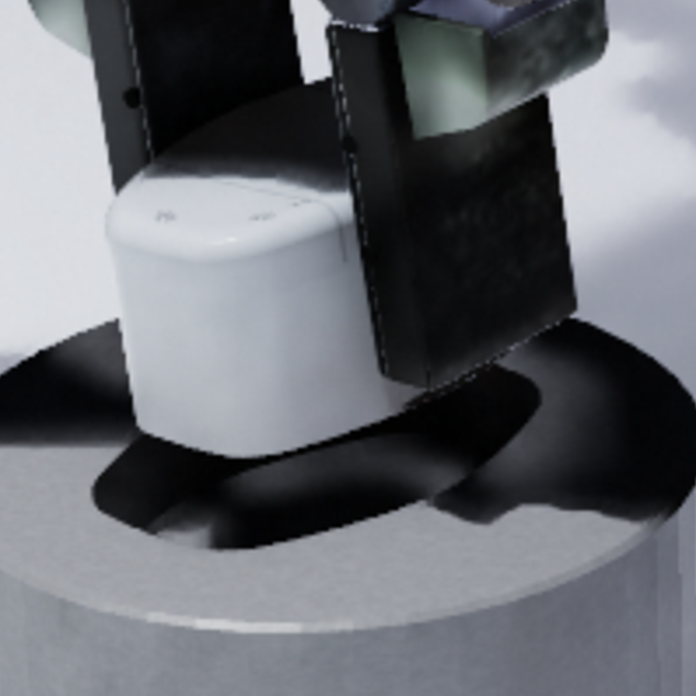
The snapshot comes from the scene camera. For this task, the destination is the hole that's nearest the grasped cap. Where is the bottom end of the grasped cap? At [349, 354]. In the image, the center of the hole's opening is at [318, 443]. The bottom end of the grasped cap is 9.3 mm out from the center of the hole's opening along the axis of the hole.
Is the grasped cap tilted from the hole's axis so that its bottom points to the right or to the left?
right

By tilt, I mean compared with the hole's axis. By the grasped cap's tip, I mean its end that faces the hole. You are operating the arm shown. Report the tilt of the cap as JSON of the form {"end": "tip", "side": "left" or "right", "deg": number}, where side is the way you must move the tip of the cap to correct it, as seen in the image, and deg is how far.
{"end": "tip", "side": "left", "deg": 5}

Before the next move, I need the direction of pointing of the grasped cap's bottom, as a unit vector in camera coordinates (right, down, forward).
[0.15, 0.92, 0.37]

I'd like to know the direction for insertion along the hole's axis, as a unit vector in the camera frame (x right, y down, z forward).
[0.06, 0.92, 0.40]

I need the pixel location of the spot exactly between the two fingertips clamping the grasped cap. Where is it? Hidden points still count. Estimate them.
[352, 318]

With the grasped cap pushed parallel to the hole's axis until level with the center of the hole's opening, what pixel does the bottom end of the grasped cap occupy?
[353, 439]

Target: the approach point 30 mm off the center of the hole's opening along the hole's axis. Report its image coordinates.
[304, 165]

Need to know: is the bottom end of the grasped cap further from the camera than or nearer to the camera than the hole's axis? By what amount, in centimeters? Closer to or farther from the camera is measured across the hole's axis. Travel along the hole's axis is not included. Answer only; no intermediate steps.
0.1 cm further

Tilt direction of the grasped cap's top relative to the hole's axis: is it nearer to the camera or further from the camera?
further

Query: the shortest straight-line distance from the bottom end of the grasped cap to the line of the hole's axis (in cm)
0.4
